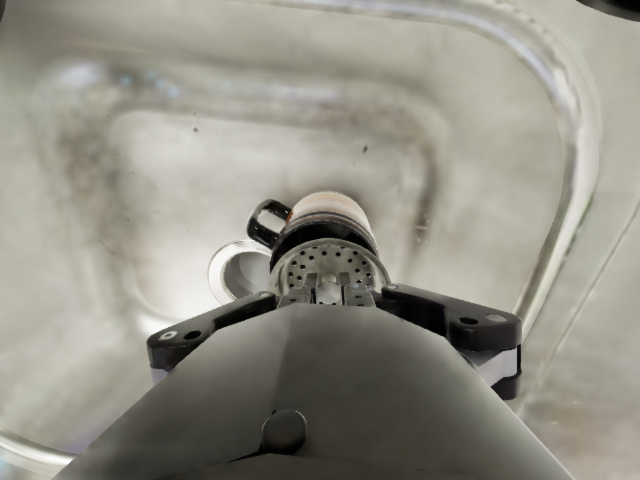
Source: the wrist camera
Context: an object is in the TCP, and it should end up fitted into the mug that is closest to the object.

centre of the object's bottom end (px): (329, 279)
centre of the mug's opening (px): (324, 274)
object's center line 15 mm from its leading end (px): (329, 291)
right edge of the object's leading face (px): (372, 281)
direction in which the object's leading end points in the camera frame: [0.05, -0.40, 0.92]
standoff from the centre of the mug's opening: 7 mm
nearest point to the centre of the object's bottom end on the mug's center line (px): (324, 279)
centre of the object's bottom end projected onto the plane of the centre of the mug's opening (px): (329, 275)
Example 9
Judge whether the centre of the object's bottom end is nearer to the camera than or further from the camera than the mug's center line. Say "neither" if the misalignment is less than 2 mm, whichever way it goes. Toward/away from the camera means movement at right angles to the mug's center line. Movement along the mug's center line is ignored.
neither
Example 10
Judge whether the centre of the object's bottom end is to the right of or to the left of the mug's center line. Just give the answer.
right
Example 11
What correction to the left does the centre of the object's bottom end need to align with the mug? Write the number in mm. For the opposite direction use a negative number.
4
